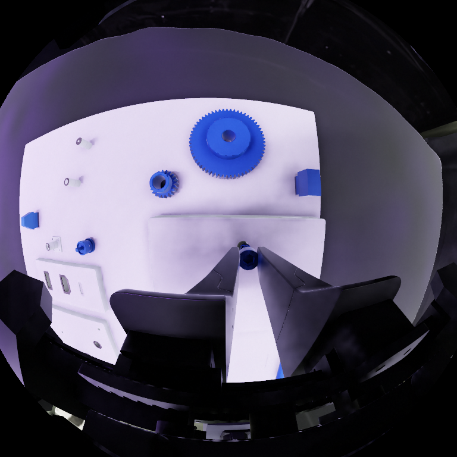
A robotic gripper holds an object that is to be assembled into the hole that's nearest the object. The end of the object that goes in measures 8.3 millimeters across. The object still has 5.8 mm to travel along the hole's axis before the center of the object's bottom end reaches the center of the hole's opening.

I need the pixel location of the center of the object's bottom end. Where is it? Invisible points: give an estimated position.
(244, 248)
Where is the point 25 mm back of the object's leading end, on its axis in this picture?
(247, 258)
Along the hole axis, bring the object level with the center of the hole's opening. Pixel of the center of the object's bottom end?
(243, 246)
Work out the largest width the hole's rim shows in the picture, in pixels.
12 px
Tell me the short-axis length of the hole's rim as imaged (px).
11 px
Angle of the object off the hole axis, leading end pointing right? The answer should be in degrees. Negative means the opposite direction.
+5.9
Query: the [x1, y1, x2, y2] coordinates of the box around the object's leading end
[239, 243, 250, 253]
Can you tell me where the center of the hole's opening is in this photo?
(243, 246)
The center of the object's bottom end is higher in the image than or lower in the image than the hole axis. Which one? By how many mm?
0 mm
